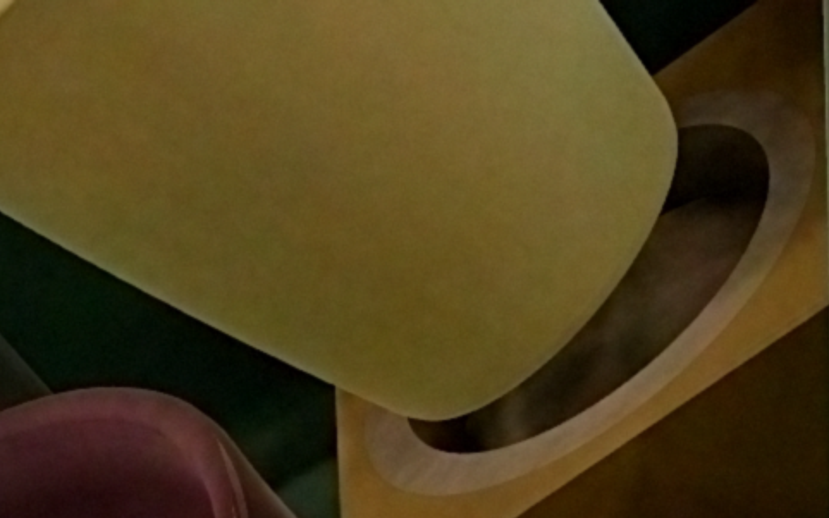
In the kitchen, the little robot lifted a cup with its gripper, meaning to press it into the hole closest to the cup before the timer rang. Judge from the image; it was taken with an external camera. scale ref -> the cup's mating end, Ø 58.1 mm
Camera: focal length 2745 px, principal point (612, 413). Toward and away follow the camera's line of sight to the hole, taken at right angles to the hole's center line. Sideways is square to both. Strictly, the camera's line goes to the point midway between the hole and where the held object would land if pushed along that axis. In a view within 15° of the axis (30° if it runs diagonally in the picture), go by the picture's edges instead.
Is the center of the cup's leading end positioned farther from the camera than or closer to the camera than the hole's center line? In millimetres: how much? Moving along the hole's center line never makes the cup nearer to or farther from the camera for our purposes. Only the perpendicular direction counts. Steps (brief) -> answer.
Bottom at (536, 260), hole at (582, 283)
Gap along the axis ≈ 5.5 mm
Pushed straight in, it lands at (561, 289)
Its miss has a component of 9.7 px farther from the camera
Scale that way ≈ 3.26 px/mm
Offset = 9.7 / 3.26 = 3.0 mm
=> 3.0 mm farther
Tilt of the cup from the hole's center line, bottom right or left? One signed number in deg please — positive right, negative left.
8
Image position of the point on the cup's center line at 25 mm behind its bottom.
(398, 143)
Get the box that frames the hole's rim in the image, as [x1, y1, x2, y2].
[405, 125, 768, 453]
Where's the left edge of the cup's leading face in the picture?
(404, 409)
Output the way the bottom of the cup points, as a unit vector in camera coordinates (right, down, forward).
[0.69, 0.57, 0.45]
